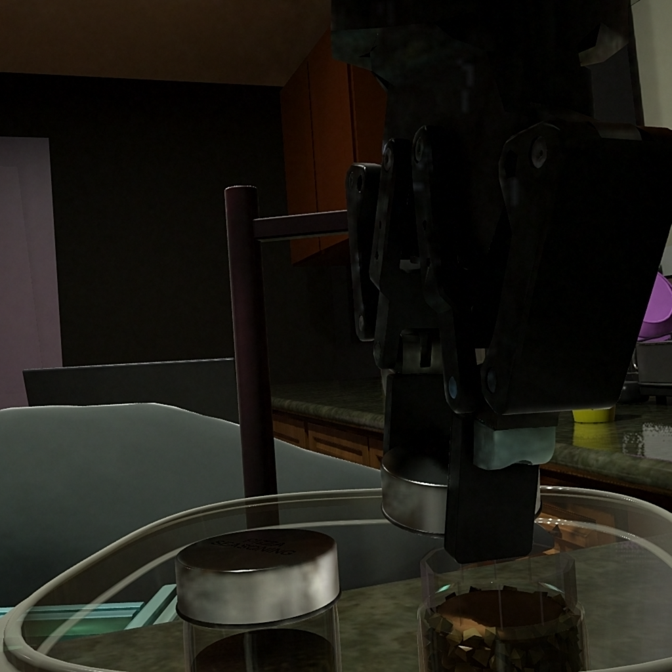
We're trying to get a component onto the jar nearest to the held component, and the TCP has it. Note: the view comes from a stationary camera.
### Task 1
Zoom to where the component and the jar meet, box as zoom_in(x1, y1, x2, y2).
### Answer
zoom_in(270, 272, 670, 672)
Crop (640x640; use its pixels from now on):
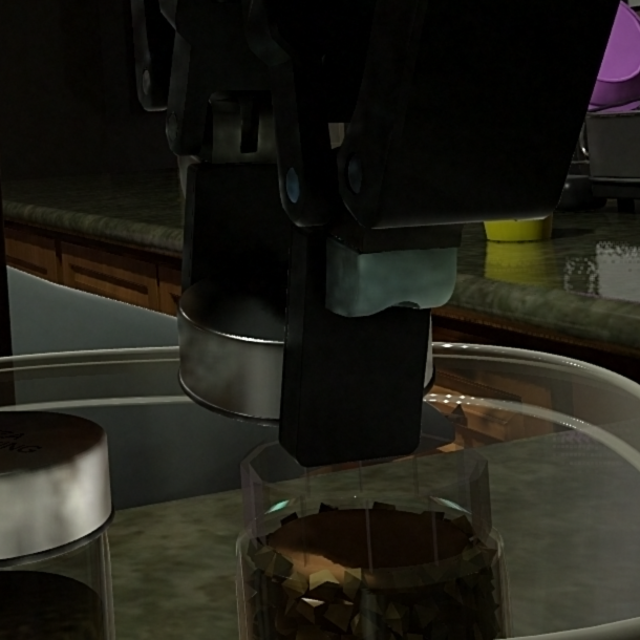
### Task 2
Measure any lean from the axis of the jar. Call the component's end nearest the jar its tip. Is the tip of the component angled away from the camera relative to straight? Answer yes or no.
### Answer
yes
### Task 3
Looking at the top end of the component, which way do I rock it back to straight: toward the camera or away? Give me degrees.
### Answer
Away from the camera, 11°
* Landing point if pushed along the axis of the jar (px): (308, 423)
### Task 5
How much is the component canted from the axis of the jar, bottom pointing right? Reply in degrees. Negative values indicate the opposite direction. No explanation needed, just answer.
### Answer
-1
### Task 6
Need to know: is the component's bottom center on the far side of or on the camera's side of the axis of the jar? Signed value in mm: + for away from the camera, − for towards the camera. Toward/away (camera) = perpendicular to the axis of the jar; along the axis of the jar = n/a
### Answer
23
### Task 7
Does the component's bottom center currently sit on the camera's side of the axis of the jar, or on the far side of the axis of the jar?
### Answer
Far side
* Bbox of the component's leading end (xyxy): [178, 327, 436, 431]
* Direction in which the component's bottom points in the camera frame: [0.08, 0.98, 0.18]
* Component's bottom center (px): (305, 374)
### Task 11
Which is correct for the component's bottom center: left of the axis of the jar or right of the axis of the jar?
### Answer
Left
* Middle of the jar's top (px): (361, 460)
